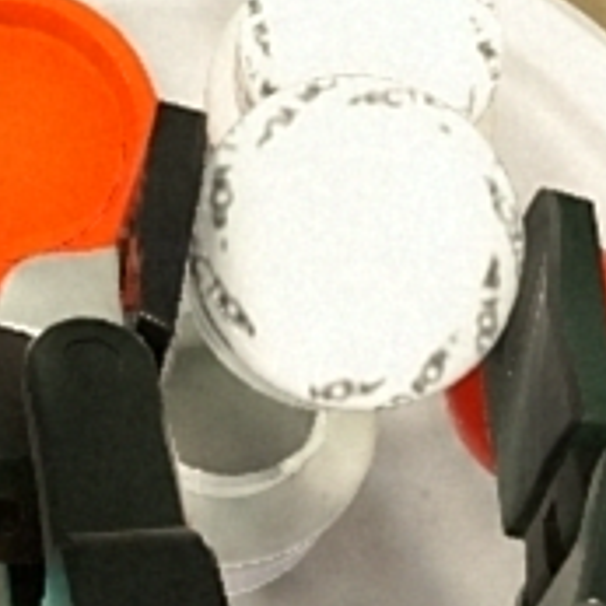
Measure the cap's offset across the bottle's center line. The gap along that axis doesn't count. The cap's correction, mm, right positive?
-7.1 mm

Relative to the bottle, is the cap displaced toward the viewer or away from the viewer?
Away from the viewer

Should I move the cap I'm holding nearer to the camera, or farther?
I should move it nearer.

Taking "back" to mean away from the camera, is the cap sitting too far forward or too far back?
too far back

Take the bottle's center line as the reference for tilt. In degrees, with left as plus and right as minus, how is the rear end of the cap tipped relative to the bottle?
-7°

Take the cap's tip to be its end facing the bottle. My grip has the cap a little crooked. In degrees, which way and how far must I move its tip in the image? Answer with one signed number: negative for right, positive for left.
-7°

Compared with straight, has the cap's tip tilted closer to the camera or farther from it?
Farther from the camera.

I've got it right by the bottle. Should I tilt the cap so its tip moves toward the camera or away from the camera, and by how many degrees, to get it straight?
Tip toward the camera, 8°

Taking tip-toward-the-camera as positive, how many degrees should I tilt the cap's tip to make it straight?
8 degrees
